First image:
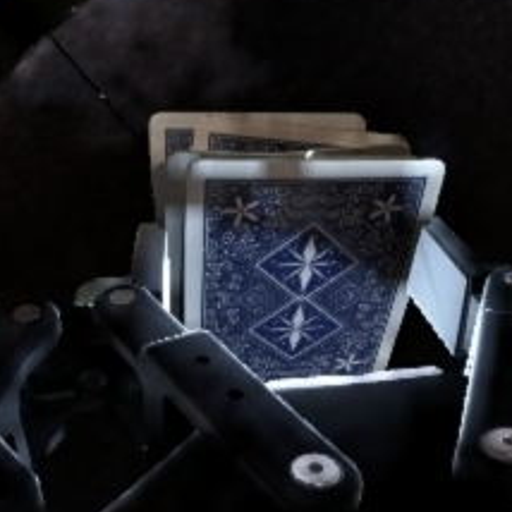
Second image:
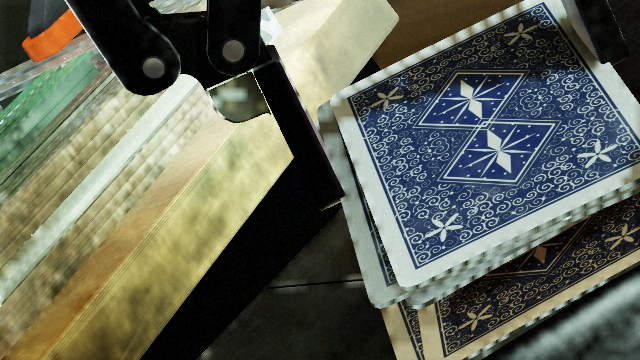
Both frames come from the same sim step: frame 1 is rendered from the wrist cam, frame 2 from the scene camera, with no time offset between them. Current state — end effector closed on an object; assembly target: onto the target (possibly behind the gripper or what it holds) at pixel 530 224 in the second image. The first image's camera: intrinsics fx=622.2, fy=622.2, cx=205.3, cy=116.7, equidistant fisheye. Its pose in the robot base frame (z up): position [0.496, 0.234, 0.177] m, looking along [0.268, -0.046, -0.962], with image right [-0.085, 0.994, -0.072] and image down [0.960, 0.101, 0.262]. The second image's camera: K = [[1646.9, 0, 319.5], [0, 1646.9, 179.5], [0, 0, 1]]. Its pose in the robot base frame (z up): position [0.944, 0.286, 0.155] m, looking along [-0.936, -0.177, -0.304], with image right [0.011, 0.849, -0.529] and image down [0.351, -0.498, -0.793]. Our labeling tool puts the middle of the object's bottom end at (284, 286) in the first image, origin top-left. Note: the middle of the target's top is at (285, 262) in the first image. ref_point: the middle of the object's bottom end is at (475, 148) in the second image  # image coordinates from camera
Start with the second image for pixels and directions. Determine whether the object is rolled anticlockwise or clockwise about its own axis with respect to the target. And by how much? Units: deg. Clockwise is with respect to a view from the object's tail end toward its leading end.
Anticlockwise, 5°
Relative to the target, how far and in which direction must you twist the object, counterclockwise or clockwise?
Twist it 5° clockwise.
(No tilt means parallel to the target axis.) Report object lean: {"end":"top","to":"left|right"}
{"end":"top","to":"right"}
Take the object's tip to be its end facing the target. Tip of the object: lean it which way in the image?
Right
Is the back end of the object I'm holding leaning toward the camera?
Yes.
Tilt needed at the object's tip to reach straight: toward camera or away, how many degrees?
Toward, 13°
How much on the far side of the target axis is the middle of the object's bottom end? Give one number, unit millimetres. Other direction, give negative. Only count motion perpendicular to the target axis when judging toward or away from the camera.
4.3
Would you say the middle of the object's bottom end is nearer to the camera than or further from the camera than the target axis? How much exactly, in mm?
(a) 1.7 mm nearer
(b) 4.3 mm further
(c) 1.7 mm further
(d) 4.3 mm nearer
b
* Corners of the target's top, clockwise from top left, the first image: (194, 114), (411, 136), (357, 379), (174, 363)
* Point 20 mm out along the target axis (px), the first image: (288, 295)
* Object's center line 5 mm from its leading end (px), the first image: (286, 298)
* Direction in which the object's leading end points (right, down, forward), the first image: [-0.02, -0.48, 0.88]
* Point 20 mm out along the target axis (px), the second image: (488, 156)
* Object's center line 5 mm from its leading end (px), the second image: (467, 132)
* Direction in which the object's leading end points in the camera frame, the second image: [0.41, 0.75, 0.52]
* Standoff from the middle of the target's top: 21.7 mm
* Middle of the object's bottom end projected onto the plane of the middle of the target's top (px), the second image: (521, 222)
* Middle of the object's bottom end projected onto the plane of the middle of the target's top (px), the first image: (281, 250)
